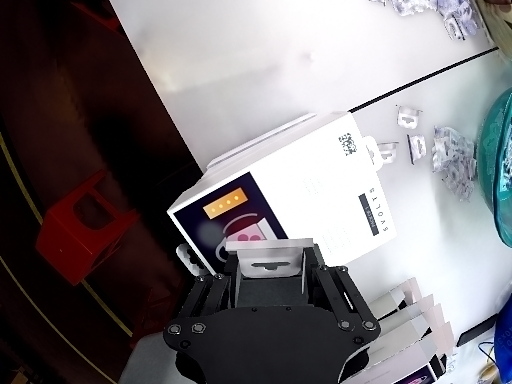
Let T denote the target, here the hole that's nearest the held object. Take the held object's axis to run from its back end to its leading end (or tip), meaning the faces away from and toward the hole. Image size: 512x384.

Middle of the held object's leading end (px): (271, 276)
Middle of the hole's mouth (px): (272, 277)
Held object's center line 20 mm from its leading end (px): (270, 258)
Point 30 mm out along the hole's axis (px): (270, 239)

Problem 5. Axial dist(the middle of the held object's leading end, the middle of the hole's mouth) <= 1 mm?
Yes
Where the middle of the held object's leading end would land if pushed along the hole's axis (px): (271, 277)

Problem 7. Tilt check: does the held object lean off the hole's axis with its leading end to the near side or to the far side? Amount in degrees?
Far side, 17 deg

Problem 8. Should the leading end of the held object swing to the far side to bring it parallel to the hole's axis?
No
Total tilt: 17 deg
